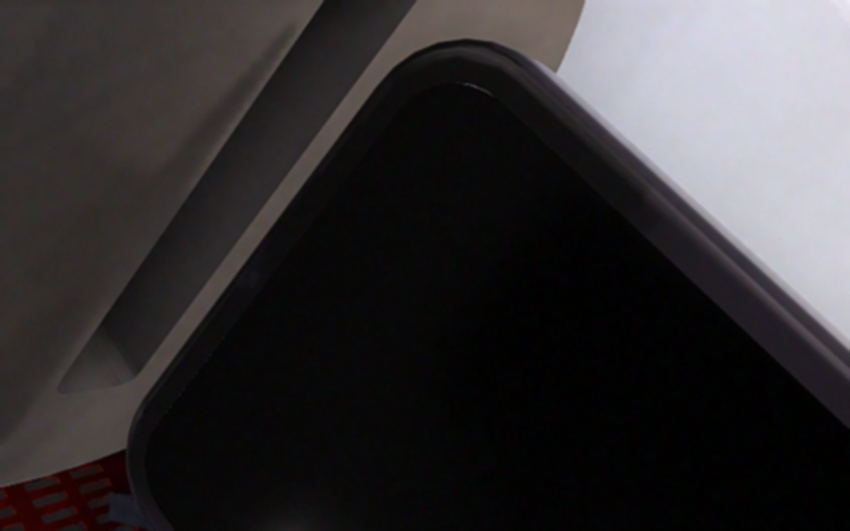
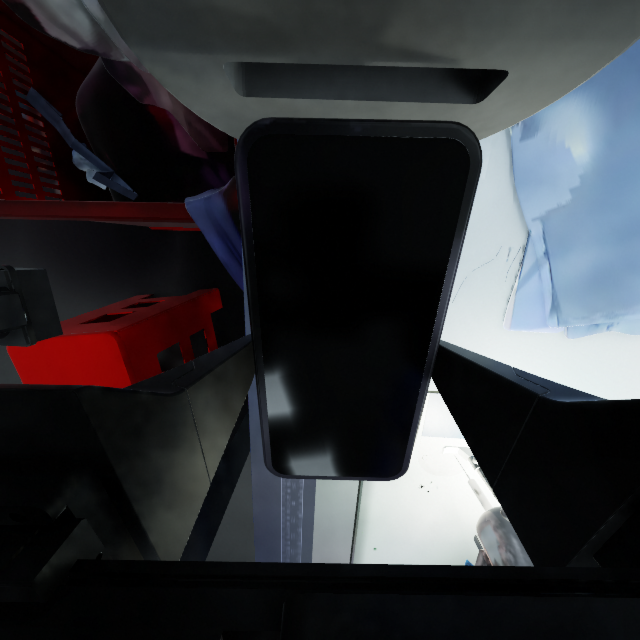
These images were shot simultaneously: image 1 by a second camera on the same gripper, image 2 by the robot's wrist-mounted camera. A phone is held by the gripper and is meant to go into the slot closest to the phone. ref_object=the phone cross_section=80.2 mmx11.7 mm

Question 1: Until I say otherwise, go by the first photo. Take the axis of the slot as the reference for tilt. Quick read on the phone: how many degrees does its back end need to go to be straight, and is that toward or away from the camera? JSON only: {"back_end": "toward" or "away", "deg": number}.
{"back_end": "toward", "deg": 5}
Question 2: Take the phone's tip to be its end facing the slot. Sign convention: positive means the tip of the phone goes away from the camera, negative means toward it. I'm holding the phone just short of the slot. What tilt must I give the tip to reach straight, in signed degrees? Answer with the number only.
5
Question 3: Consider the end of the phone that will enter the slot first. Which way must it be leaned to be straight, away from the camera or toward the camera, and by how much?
Away from the camera, 5°
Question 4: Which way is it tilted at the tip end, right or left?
left
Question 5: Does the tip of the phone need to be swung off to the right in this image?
Yes.
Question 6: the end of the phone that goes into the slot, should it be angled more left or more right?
right
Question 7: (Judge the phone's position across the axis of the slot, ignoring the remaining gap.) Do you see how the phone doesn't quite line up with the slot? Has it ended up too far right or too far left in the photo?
It's ended up too far left.
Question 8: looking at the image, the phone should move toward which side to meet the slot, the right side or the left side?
the right side
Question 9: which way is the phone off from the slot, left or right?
left
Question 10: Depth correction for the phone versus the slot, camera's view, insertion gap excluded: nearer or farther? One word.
farther
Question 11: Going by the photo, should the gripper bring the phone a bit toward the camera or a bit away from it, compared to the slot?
A bit away from the camera, 1.3 mm.
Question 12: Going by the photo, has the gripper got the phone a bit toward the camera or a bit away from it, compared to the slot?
A bit toward the camera, 1.3 mm.
